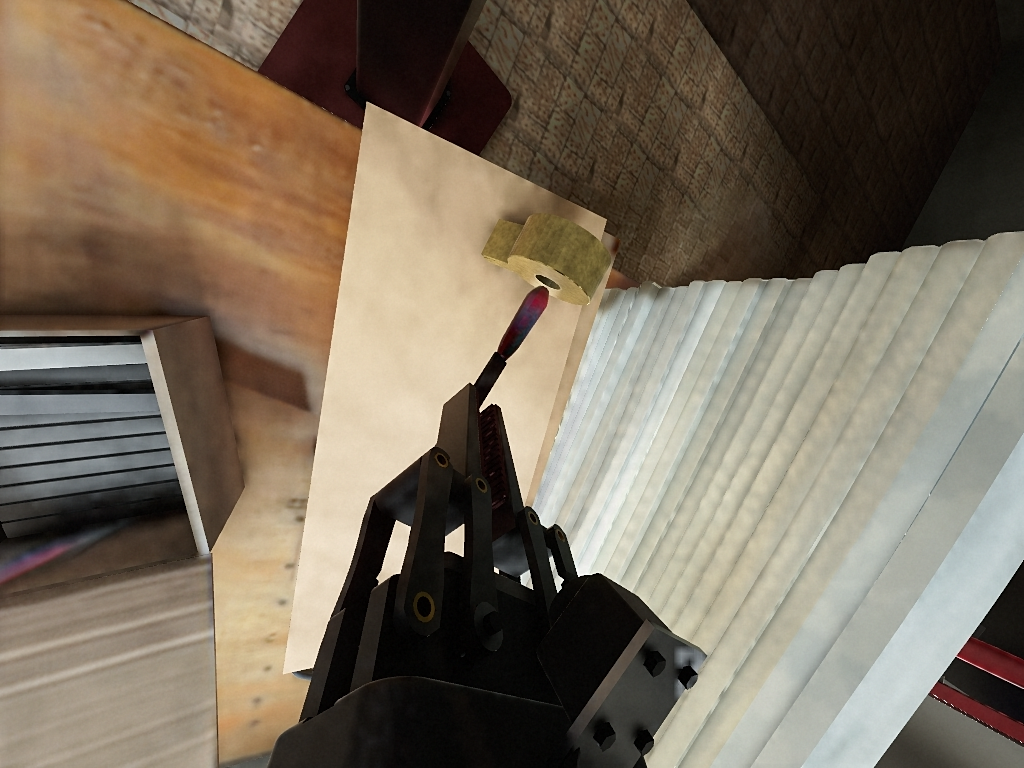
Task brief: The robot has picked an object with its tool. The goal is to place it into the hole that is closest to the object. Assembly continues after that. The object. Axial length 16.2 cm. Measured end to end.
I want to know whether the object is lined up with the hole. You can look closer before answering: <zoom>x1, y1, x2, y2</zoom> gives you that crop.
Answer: <zoom>480, 260, 600, 380</zoom>
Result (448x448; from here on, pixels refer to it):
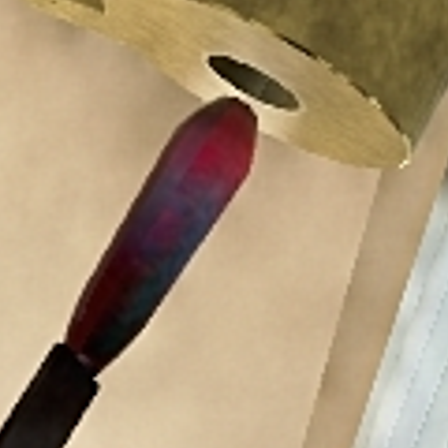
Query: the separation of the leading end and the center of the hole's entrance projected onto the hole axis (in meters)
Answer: 0.0068
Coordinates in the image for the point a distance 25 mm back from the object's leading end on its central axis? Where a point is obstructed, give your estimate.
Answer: [174, 211]
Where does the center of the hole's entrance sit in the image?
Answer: [253, 83]
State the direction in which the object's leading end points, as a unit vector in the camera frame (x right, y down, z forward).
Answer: [0.48, -0.81, 0.34]
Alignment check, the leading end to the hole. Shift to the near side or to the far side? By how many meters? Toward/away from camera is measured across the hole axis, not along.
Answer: Can't tell exactly from this view: somewhere between 0.0070 m to the near side and 0.0050 m to the far side. A closer look or another angle would help.
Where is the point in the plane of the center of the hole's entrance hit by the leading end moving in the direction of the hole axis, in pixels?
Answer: [251, 82]
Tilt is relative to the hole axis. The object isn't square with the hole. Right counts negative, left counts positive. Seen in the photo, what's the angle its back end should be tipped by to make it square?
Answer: -3°
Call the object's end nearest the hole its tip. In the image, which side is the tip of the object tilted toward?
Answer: Right
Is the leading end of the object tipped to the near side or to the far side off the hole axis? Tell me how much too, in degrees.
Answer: 23 deg to the far side
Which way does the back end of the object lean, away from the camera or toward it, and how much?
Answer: Toward the camera, 23 degrees.
